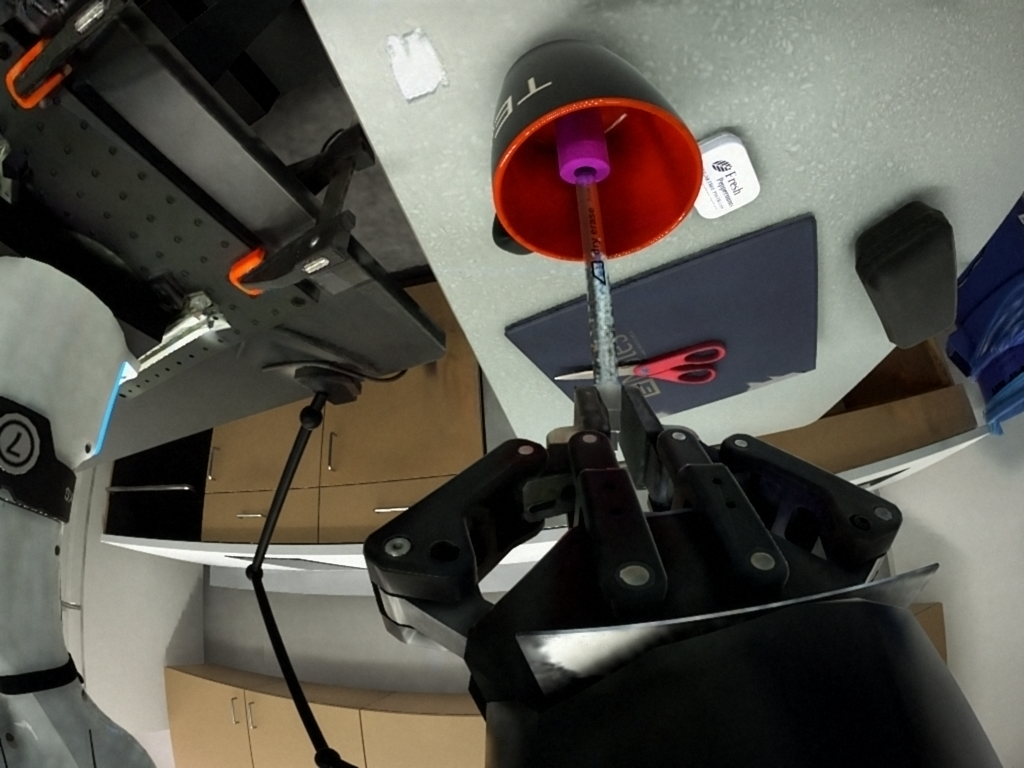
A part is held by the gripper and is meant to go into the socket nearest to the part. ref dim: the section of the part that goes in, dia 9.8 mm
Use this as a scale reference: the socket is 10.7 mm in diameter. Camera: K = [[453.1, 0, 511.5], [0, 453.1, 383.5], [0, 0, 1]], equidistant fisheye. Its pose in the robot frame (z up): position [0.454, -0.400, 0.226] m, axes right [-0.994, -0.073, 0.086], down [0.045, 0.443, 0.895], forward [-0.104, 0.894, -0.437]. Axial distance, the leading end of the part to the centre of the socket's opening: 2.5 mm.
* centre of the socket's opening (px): (585, 172)
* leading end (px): (585, 179)
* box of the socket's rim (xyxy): [573, 166, 596, 178]
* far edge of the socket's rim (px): (585, 178)
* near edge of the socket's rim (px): (584, 166)
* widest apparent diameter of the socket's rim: 23 px
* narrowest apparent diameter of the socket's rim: 12 px
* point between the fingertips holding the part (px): (606, 411)
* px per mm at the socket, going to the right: 2.2
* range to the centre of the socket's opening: 21.7 cm
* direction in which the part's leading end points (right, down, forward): [-0.02, -0.97, 0.24]
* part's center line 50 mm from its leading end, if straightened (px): (596, 279)
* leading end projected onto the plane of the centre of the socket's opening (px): (584, 175)
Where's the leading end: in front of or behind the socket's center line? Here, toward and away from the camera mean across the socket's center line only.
behind
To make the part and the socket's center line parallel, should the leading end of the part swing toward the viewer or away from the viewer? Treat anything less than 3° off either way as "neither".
toward
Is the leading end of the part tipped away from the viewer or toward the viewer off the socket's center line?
away
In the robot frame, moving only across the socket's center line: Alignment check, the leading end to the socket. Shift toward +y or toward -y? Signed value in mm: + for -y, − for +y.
2
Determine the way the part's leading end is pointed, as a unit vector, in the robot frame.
[-0.05, -0.22, -0.98]
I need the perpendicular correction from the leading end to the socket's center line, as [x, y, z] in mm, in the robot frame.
[0.4, -2.3, 0.9]
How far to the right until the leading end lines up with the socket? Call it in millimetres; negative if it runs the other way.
0
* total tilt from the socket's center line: 8°
